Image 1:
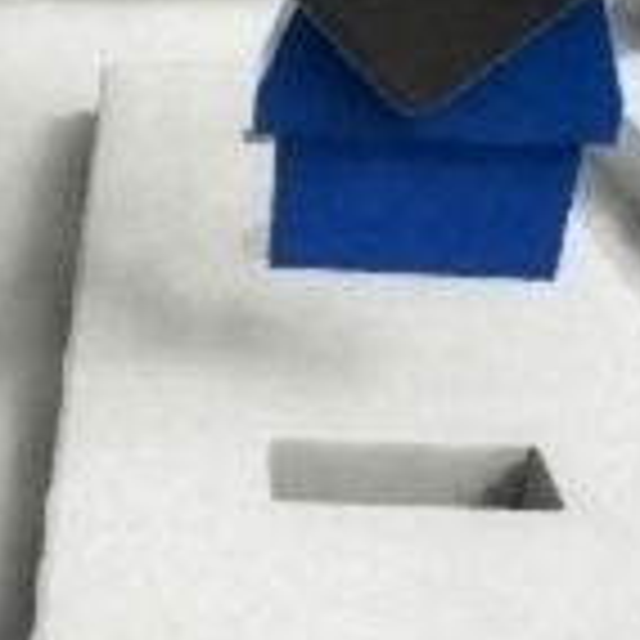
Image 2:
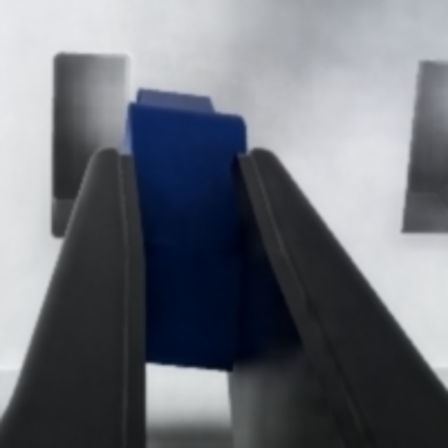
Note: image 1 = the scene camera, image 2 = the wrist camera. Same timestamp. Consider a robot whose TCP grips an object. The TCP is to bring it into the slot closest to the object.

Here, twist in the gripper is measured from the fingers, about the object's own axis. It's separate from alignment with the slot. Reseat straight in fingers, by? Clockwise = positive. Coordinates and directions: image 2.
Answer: -7°
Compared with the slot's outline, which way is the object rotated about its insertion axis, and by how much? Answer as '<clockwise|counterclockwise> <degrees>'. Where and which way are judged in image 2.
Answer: clockwise 7
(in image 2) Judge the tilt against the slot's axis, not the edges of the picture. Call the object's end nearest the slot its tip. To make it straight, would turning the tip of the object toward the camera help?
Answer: Yes
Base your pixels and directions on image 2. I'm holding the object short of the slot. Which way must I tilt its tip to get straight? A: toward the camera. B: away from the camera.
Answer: A
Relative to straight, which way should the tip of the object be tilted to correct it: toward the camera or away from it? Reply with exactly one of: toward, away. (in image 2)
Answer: toward
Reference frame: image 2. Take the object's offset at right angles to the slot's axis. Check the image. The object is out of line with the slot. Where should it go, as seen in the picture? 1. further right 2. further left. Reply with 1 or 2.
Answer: 2
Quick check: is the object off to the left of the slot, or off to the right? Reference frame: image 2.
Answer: It's off to the right.
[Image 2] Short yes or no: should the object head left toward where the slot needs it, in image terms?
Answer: Yes
